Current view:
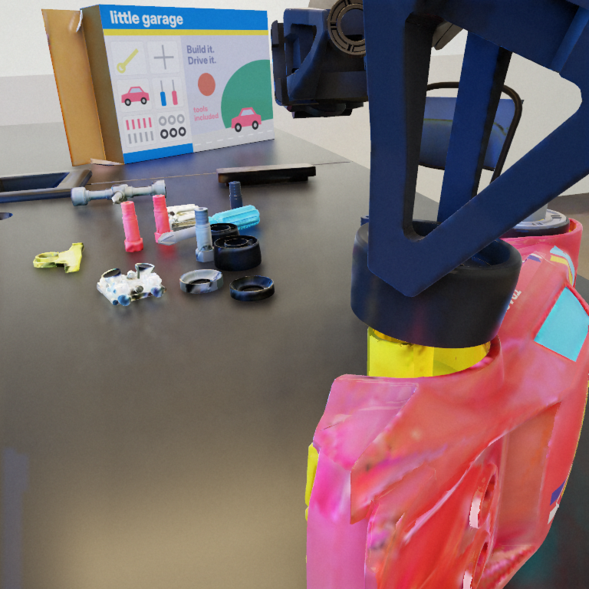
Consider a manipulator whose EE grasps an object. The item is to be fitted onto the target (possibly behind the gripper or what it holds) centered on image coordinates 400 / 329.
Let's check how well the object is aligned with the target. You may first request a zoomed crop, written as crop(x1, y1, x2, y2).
crop(310, 170, 570, 430)
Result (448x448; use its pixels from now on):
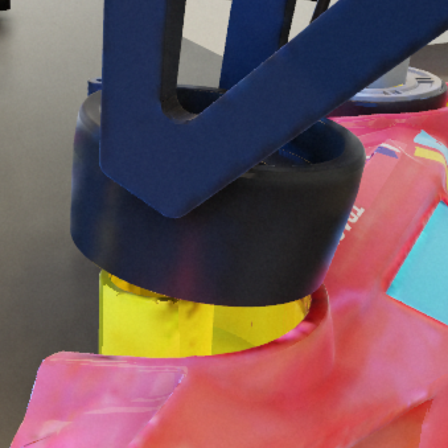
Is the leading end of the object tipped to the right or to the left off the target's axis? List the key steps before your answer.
Leading end at (194, 246)
10 mm back along its center line: (205, 194)
If it were straight, that would be at (197, 193)
The difference has a component of 8.2 px to the right
At about 5.98 px/mm, that's 8.2 / 5.98 = 1.4 mm
Its rear end leans asin(1.4 / 10) = 8° that way, so its leading end points to the left
Answer: left
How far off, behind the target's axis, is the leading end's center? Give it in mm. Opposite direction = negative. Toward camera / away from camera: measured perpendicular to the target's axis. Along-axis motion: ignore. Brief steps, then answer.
Leading end at (194, 246), target at (156, 274)
Gap along the axis ≈ 4.3 mm
Pushed straight on, it lands at (193, 268)
Its miss has a component of 7.9 px away from the viewer
Scale that way ≈ 2.49 px/mm
Offset = 7.9 / 2.49 = 3.2 mm
Answer: 3.2
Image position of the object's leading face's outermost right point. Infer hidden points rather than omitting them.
(324, 268)
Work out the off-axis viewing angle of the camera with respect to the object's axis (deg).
67°
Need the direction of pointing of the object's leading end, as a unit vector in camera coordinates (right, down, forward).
[-0.09, 0.91, 0.40]
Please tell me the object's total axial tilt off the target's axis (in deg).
8°
